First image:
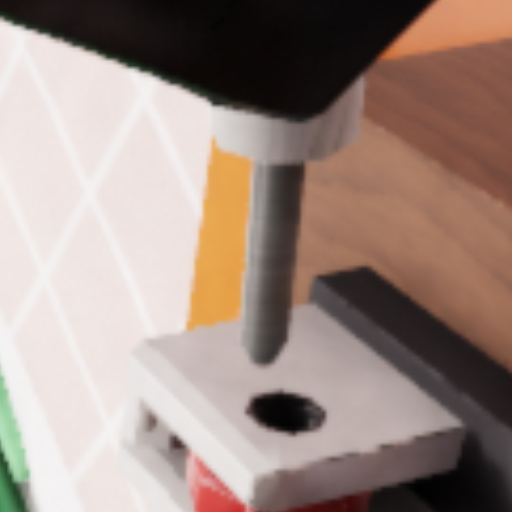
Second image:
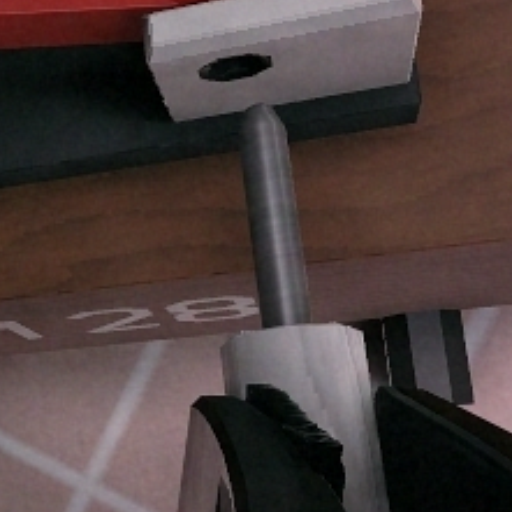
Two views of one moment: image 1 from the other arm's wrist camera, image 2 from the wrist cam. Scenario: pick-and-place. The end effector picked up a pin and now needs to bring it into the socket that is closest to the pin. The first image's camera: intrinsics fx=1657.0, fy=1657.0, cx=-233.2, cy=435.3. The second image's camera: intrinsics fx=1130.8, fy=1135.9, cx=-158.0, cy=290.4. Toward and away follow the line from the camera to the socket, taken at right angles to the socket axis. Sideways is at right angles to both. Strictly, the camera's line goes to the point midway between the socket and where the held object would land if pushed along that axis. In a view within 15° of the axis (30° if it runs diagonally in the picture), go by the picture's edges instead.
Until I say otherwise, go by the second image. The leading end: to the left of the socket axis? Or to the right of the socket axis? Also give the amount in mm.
Right, 1.9 mm

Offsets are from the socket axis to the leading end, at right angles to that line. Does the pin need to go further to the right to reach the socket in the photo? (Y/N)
N

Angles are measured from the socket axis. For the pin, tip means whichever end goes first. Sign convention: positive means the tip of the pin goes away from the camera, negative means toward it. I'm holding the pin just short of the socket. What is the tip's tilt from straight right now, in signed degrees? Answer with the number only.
4

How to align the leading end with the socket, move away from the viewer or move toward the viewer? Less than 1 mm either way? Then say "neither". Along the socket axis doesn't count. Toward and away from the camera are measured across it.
Away

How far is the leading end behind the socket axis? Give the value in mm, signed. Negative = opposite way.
-2.8
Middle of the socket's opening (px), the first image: (286, 413)
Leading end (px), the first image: (261, 361)
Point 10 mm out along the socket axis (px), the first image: (300, 332)
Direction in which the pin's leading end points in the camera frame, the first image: [0.10, 0.81, 0.57]
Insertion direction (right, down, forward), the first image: [0.03, 0.82, 0.57]
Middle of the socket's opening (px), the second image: (234, 67)
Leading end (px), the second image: (257, 106)
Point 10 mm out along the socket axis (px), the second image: (244, 151)
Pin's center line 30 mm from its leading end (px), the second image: (294, 374)
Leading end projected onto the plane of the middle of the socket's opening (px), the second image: (251, 55)
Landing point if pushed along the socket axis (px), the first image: (253, 408)
